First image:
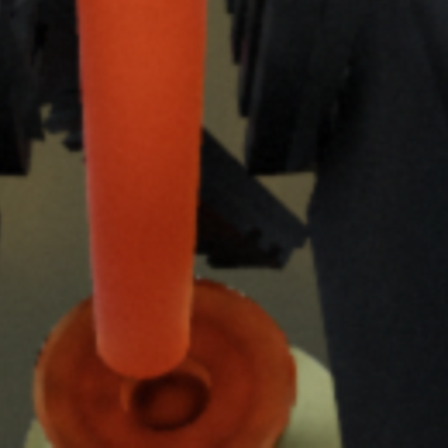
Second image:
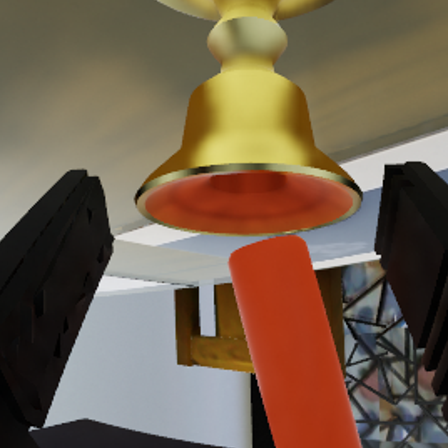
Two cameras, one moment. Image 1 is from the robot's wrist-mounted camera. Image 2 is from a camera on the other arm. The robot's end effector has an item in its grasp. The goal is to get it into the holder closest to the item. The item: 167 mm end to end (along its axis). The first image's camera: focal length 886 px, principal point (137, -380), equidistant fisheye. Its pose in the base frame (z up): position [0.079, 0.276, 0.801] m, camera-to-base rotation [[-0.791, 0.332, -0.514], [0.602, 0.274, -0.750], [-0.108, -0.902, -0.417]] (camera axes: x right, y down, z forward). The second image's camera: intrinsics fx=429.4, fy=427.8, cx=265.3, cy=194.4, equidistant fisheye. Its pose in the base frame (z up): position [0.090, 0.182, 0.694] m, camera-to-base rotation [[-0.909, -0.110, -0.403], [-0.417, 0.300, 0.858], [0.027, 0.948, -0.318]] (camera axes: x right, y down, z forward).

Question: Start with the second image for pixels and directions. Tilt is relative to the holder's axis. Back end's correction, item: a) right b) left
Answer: b
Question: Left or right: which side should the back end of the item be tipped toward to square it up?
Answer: Left
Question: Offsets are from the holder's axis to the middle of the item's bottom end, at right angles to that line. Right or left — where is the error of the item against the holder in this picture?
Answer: Right
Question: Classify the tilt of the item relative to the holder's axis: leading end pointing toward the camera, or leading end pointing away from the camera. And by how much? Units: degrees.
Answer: 0°
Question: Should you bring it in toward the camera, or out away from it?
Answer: Out away from it
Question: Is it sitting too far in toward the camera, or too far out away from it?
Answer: Too far in toward the camera
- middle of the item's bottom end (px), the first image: (142, 345)
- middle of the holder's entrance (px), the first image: (162, 382)
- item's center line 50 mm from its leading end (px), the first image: (142, 88)
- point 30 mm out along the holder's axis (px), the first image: (137, 311)
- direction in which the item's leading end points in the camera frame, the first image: [0.00, 0.97, 0.23]
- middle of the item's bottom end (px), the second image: (265, 247)
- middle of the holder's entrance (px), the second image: (248, 211)
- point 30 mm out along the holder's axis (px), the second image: (253, 409)
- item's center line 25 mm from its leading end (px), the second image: (310, 416)
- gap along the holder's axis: 6 mm
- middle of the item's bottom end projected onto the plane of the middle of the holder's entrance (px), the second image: (264, 204)
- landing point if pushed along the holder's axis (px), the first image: (147, 358)
